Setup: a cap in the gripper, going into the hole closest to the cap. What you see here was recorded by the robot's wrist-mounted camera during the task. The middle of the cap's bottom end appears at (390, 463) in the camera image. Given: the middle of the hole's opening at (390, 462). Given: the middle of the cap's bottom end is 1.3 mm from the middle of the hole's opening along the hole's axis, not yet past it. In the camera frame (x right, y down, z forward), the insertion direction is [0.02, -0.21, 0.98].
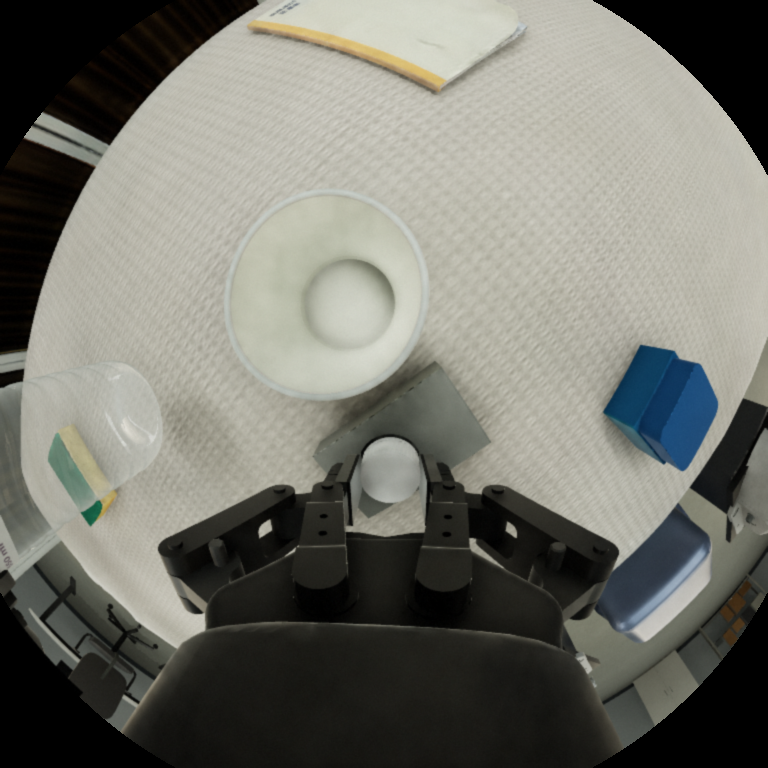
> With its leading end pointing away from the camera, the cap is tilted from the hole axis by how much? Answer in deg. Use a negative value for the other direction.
+2

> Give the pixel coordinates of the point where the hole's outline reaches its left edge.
(359, 462)

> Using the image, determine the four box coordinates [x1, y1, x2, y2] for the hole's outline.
[359, 434, 420, 488]

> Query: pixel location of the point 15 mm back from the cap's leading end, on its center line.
(390, 476)

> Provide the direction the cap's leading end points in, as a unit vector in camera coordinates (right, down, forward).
[0.04, -0.19, 0.98]

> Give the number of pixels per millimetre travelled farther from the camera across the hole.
1.6

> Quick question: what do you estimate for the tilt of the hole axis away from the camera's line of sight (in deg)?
27°

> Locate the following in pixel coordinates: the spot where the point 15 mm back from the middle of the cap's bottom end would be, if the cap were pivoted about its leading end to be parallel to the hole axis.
(390, 476)

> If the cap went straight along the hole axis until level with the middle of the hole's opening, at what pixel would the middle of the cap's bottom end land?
(390, 462)
